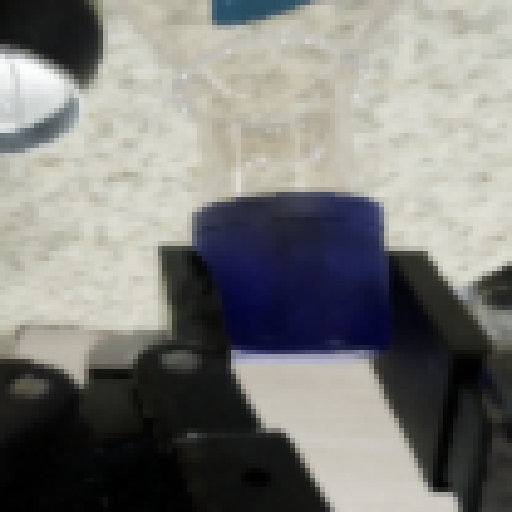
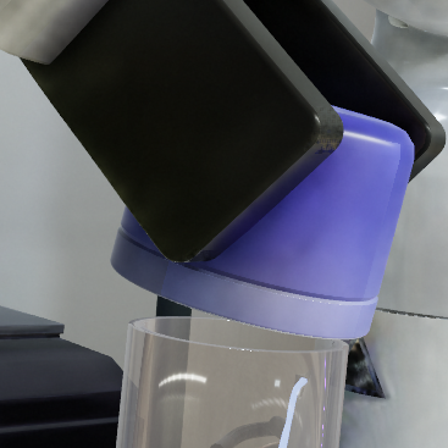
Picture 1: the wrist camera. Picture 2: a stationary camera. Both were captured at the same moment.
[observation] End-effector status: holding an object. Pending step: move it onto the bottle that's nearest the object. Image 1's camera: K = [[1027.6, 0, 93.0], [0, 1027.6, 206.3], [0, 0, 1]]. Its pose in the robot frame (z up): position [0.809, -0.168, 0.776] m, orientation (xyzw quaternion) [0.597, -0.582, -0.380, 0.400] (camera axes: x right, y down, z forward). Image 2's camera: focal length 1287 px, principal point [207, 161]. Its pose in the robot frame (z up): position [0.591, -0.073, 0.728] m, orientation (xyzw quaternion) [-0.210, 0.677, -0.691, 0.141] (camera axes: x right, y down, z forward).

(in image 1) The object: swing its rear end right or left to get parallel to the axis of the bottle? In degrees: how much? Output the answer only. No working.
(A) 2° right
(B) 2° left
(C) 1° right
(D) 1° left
A
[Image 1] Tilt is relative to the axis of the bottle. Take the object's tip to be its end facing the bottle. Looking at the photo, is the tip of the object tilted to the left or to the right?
To the right.
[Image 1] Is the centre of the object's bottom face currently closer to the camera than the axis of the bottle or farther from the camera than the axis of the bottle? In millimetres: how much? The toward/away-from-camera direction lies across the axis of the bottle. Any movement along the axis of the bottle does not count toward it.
0.5 mm closer
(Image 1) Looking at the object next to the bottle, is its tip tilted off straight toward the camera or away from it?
Its tip is tilted off toward the camera.
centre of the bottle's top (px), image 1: [279, 190]
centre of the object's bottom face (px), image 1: [285, 212]
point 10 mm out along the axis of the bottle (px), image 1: [284, 247]
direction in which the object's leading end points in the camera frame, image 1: [-0.01, -0.98, 0.22]
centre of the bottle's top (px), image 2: [238, 333]
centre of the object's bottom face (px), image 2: [238, 295]
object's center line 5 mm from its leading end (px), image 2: [250, 253]
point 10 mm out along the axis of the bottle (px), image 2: [246, 246]
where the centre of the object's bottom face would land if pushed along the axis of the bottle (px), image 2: [235, 332]
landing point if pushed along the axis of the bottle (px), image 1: [283, 188]
